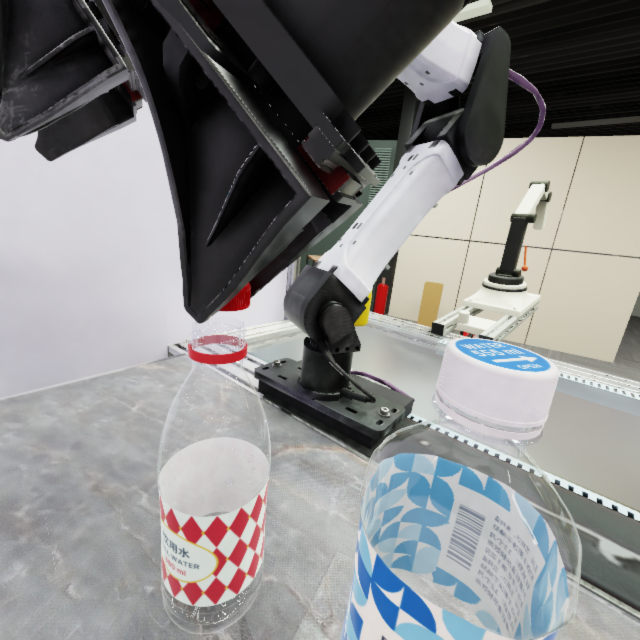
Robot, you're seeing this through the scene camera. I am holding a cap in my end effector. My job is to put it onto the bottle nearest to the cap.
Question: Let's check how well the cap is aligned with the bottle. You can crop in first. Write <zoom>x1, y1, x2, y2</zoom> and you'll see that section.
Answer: <zoom>150, 270, 260, 380</zoom>
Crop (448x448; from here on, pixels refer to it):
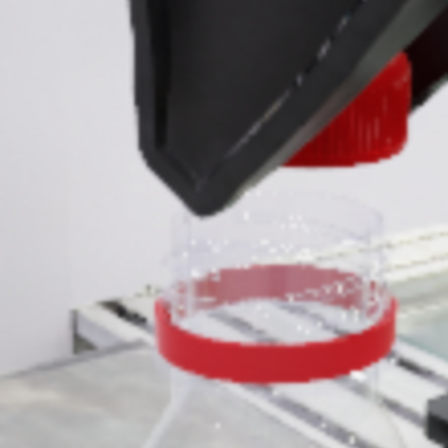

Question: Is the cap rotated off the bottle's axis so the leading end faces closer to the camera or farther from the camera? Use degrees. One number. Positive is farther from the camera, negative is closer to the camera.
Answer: 3

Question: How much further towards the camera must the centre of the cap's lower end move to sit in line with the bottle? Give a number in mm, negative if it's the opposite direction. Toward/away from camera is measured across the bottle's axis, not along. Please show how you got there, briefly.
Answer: Leading end at (289, 132), bottle at (280, 217)
Gap along the axis ≈ 8.4 mm
Pushed straight on, it lands at (288, 197)
Its miss has a component of 20.5 px farther from the camera
Scale that way ≈ 2.37 px/mm
Offset = 20.5 / 2.37 = 8.6 mm
Answer: 8.6
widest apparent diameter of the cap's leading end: 242 px
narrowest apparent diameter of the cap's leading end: 68 px
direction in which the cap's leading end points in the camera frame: [-0.15, 0.94, 0.31]
